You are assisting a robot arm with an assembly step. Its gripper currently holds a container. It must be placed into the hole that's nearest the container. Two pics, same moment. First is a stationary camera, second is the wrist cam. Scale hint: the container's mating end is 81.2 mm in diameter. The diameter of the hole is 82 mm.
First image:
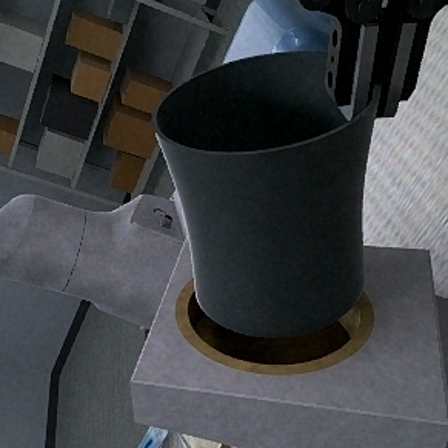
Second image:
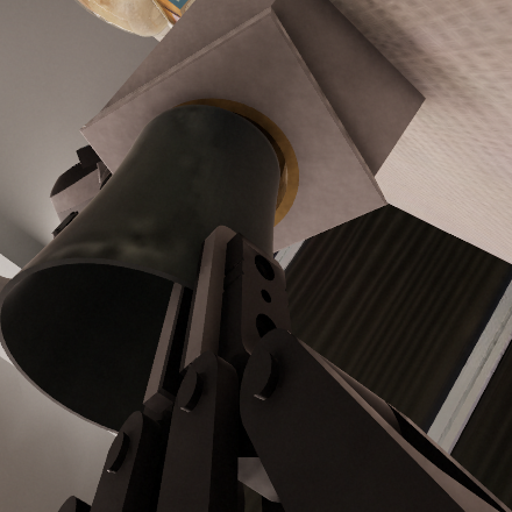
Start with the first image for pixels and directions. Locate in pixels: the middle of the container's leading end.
[277, 282]
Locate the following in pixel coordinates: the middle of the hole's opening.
[271, 308]
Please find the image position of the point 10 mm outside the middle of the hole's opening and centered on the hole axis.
[272, 291]
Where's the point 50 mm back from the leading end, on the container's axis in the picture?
[269, 197]
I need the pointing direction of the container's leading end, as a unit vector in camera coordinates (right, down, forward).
[0.23, 0.74, 0.63]
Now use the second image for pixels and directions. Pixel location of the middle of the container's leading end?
[205, 167]
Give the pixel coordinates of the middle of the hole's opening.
[215, 175]
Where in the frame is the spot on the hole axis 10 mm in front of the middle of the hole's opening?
[213, 185]
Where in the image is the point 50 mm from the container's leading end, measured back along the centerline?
[180, 244]
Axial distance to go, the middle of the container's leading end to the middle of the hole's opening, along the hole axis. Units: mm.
8.1 mm
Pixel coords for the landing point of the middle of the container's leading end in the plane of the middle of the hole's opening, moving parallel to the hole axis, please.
[208, 159]
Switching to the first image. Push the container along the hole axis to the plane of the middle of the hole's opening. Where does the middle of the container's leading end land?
[276, 295]
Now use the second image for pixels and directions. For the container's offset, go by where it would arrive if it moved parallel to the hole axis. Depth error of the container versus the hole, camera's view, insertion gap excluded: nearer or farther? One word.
nearer
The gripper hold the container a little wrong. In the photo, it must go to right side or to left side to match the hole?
Right side
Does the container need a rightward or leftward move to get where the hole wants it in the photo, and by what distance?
Rightward, 6.7 mm
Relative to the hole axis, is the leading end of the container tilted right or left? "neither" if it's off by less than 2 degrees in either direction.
neither
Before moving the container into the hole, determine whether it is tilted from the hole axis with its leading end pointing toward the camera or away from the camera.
toward
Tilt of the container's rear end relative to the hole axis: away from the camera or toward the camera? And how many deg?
away, 8 degrees
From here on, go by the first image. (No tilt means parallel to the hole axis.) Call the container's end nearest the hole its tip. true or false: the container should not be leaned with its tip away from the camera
true
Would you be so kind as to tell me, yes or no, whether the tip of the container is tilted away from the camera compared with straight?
Yes
